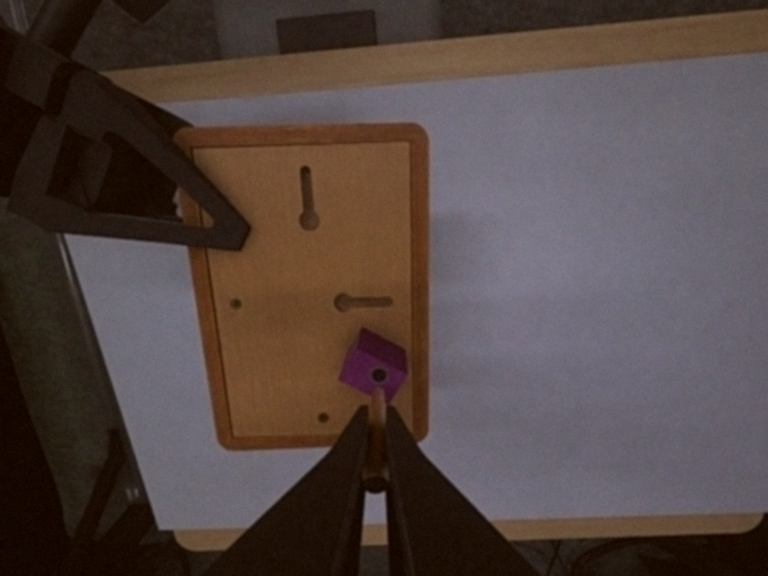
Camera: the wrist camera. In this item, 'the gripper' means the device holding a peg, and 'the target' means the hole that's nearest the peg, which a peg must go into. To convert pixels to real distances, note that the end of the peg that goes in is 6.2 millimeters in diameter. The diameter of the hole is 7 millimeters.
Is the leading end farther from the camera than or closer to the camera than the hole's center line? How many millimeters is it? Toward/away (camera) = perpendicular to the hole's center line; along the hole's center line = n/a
farther, 2.0 mm
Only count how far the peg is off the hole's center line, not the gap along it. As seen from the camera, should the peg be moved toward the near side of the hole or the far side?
near
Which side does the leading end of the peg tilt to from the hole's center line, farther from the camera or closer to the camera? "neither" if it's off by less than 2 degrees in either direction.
closer
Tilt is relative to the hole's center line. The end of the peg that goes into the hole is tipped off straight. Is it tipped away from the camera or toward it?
toward
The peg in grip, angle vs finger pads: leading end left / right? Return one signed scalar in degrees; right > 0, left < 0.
0
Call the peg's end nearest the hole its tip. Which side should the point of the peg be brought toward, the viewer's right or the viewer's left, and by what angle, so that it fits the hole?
The viewer's right, 2°
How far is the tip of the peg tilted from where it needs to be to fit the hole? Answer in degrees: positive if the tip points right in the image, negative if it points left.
-2°
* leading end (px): (377, 392)
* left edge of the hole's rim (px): (371, 374)
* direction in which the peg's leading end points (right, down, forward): [0.00, -0.32, 0.95]
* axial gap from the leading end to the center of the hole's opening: 10.3 mm
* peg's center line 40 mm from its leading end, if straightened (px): (372, 473)
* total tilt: 5 degrees
